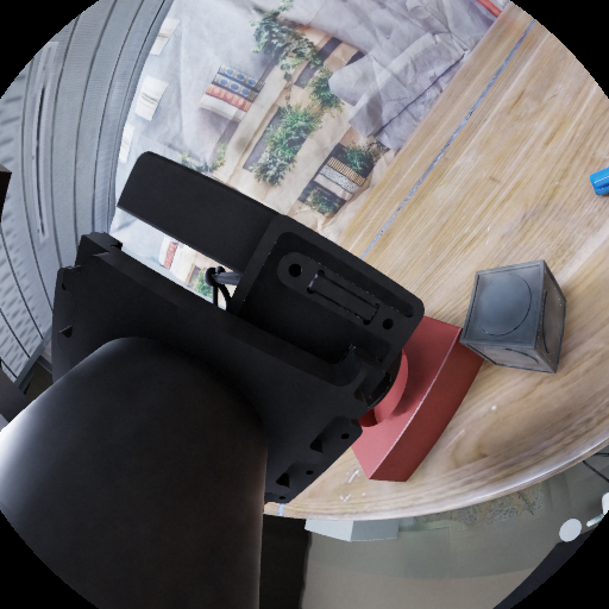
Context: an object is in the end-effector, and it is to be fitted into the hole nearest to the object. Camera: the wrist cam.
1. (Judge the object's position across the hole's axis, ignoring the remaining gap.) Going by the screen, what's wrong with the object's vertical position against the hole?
It's high
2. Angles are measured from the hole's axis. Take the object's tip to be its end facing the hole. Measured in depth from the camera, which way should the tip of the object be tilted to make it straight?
Toward the camera
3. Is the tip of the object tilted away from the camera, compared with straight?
Yes
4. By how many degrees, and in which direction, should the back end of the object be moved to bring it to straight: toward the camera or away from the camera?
4°, away from the camera
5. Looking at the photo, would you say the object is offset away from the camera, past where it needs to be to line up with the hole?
No
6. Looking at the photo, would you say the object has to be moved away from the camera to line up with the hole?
Yes
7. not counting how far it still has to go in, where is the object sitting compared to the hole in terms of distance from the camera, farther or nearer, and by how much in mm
nearer, 23 mm
